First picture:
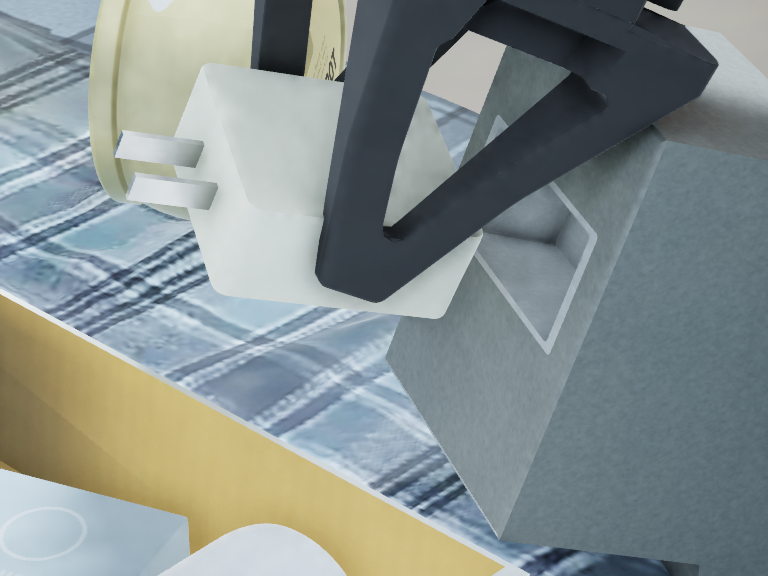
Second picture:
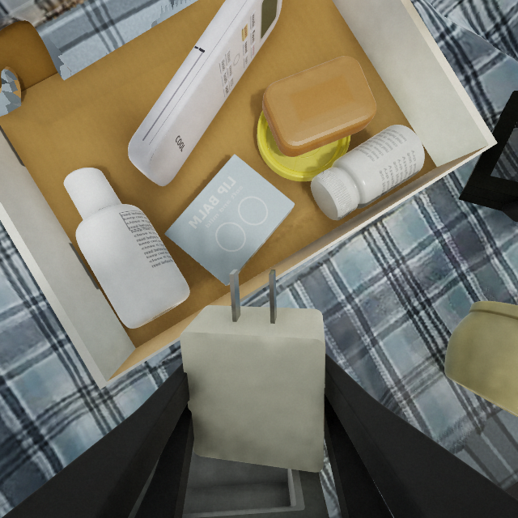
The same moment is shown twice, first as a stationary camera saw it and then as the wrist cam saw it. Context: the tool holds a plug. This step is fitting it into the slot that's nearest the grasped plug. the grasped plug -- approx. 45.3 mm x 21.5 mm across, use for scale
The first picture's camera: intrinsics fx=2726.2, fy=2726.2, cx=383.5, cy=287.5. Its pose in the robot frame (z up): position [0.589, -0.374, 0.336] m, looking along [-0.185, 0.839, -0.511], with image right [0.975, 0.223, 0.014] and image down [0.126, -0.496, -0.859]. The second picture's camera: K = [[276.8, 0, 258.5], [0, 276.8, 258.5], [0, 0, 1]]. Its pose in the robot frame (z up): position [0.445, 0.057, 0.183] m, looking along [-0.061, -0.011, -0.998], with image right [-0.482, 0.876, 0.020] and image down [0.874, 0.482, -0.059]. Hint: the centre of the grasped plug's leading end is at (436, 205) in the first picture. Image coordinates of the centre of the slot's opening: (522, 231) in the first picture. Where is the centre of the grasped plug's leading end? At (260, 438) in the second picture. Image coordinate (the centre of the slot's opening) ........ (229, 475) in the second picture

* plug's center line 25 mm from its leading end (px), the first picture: (321, 190)
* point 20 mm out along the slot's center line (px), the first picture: (432, 215)
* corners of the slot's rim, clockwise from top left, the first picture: (500, 124), (590, 235), (545, 343), (459, 227)
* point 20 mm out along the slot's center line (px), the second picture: (225, 433)
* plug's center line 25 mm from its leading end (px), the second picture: (258, 381)
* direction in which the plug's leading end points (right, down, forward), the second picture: [0.04, 0.97, 0.23]
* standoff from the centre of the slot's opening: 13 mm
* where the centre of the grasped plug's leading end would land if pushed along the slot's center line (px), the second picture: (262, 464)
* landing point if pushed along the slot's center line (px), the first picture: (493, 215)

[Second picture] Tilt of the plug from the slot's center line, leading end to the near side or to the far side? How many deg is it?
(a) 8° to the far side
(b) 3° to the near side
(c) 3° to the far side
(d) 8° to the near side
b

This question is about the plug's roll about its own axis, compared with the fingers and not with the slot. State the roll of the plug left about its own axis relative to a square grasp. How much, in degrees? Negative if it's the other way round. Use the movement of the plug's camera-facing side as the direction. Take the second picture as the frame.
11

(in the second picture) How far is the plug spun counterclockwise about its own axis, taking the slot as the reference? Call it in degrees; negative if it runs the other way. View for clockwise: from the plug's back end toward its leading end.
-12

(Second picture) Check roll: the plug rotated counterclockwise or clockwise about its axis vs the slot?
clockwise

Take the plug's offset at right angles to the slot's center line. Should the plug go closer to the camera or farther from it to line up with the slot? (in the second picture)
Closer

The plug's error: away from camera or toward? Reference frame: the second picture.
Away from the camera.
